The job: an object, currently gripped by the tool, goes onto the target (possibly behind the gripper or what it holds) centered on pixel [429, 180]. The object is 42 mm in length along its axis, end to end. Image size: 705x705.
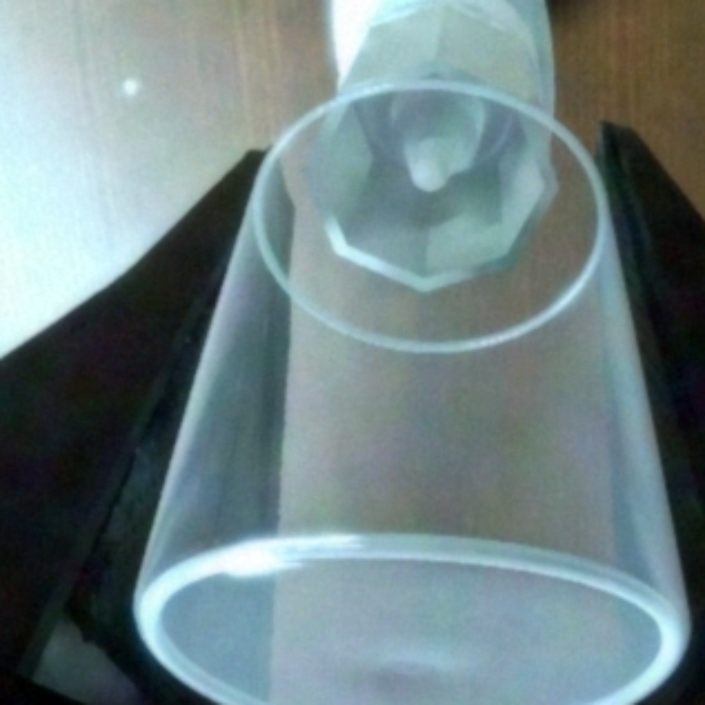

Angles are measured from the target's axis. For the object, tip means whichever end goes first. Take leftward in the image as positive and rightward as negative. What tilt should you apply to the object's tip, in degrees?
-2°

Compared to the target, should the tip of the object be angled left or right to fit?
Right.

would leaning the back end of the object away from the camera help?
no

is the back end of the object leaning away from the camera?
yes
